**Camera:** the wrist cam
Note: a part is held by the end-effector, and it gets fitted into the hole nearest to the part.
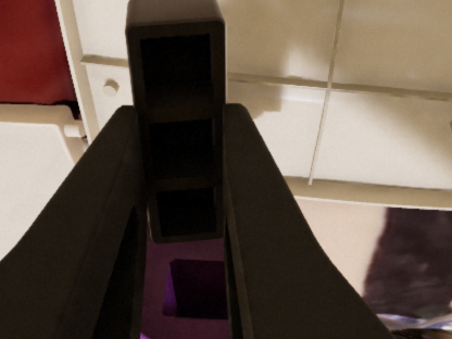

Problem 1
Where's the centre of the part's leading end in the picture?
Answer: (187, 220)
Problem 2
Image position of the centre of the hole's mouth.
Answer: (204, 288)
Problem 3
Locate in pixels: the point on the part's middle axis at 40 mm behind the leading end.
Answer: (174, 30)
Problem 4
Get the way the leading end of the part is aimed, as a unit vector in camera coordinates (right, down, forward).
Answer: [0.04, 0.90, 0.44]
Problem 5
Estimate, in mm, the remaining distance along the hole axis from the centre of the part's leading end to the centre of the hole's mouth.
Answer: 25.7 mm
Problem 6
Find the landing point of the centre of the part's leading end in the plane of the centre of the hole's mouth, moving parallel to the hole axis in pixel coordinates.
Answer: (193, 282)
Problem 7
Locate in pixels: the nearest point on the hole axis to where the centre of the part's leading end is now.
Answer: (200, 227)
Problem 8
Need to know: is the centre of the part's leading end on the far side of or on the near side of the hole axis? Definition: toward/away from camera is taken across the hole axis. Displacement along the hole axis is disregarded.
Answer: Far side
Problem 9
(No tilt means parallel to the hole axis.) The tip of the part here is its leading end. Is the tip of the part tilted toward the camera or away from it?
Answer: toward
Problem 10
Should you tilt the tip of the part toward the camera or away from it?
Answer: away
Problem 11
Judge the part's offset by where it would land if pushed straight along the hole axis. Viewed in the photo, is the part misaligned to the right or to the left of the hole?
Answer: Left
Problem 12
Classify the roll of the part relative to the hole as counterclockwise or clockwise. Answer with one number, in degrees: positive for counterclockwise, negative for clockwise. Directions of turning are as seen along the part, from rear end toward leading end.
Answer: 11
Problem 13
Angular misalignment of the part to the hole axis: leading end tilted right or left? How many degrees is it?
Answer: Left, 1°
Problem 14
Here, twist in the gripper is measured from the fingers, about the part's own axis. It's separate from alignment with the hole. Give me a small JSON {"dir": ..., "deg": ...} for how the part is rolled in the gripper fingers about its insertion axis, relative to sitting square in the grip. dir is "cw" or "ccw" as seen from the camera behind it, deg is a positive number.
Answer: {"dir": "ccw", "deg": 7}
